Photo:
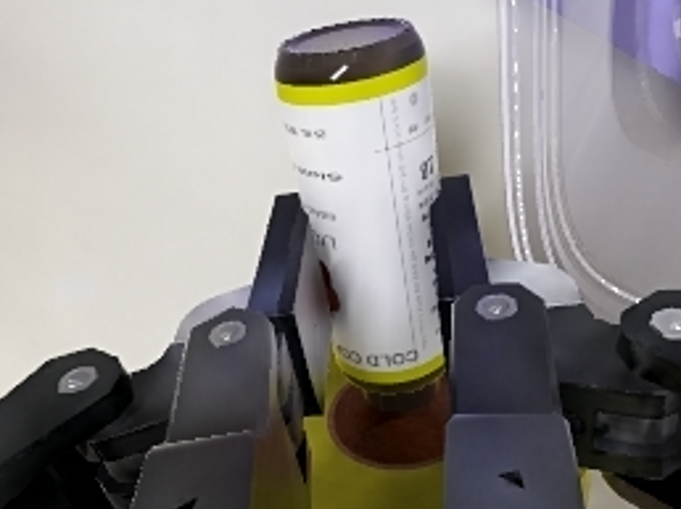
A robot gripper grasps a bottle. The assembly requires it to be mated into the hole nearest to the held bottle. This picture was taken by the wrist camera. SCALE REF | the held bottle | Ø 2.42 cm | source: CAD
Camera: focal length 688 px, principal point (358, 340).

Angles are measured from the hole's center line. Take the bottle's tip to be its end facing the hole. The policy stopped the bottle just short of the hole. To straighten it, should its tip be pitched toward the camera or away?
Its tip should be pitched away from the camera.

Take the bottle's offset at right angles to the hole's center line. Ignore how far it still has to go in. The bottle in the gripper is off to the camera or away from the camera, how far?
Away from the camera, 4.0 mm.

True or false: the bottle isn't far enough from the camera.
False
